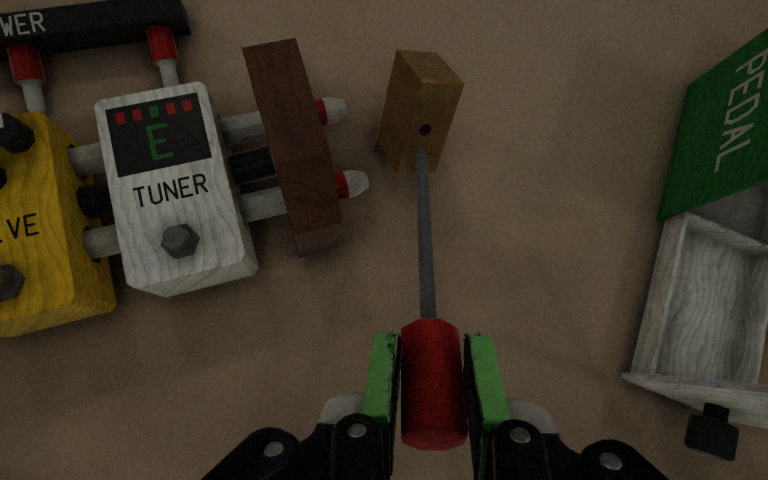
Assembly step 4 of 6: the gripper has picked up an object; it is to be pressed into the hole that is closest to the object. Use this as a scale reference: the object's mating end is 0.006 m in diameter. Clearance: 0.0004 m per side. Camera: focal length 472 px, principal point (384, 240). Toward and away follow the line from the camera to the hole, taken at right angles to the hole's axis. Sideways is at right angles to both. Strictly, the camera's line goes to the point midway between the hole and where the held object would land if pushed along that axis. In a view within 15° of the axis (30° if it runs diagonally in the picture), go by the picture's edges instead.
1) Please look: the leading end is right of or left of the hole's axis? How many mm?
left, 7.2 mm
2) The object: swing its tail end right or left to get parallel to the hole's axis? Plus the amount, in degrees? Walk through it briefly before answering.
Leading end at (420, 149)
50 mm back along its center line: (424, 219)
If it were straight, that would be at (461, 212)
The difference has a component of 34.7 px left
At about 2.3 px/mm, that's 34.7 / 2.3 = 15.1 mm
Its tail end leans asin(15.1 / 50) = 18° that way, so its leading end points right
Final answer: right, 18 deg
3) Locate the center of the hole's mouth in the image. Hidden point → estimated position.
(425, 130)
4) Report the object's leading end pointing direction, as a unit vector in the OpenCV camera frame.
[0.03, -0.74, 0.67]
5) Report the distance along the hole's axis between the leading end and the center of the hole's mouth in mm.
8.9 mm
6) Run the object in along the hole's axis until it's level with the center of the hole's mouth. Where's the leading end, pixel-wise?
(414, 139)
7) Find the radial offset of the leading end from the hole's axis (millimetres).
7.3 mm
